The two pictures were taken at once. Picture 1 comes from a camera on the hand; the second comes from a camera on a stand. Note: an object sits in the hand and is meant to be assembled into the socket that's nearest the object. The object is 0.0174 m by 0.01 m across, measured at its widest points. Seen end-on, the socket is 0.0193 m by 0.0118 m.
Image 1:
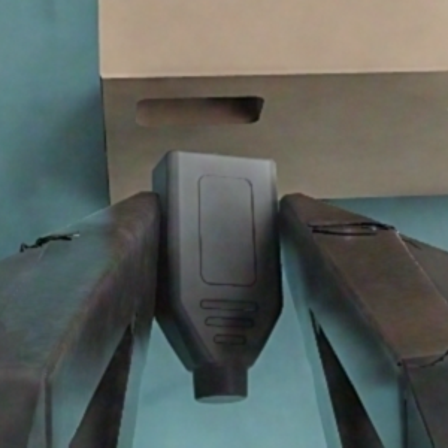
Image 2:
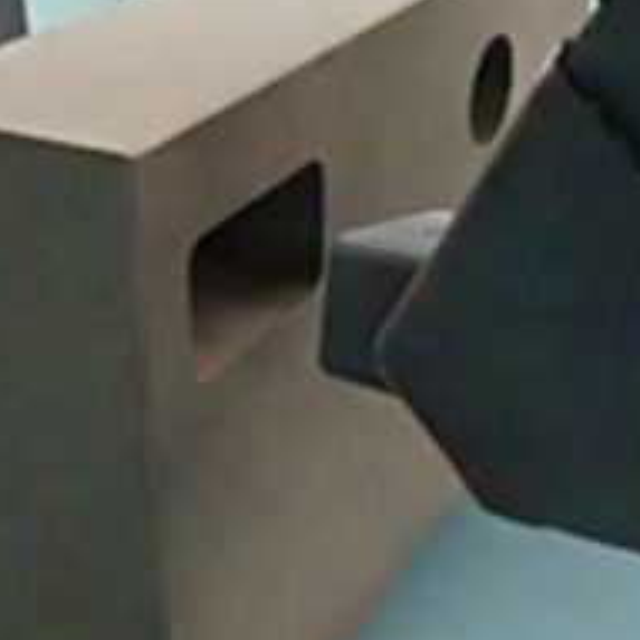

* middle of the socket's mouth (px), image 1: (199, 111)
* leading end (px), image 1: (213, 162)
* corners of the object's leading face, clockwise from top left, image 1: (168, 145), (278, 156), (255, 178), (148, 169)
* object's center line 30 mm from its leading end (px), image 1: (219, 362)
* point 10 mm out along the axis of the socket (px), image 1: (202, 173)
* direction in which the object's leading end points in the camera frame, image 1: [-0.05, -0.91, 0.42]
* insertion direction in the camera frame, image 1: [-0.06, -0.92, 0.38]
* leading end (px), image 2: (376, 287)
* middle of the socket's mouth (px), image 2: (262, 266)
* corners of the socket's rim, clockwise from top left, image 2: (185, 245), (323, 151), (324, 283), (194, 392)
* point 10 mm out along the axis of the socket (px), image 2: (390, 299)
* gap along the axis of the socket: 8.2 mm
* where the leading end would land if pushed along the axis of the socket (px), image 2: (274, 261)
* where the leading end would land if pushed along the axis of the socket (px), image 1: (210, 112)

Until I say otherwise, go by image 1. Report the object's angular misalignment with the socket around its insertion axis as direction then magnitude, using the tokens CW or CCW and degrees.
CW 15.5

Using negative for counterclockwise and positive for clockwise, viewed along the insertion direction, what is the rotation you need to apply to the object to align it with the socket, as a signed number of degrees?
-15.5°

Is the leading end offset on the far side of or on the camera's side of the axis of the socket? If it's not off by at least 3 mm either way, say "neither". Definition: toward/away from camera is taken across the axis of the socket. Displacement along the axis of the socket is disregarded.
neither

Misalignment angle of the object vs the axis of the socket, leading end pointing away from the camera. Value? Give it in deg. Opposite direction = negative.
2.6

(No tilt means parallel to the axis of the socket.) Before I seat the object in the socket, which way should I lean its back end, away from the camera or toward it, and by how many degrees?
Away from the camera, by 2.6 degrees.

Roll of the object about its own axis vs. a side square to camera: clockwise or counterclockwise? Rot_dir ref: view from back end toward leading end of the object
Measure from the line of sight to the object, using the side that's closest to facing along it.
clockwise

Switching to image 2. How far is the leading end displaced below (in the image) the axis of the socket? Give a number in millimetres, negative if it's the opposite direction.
-0.6
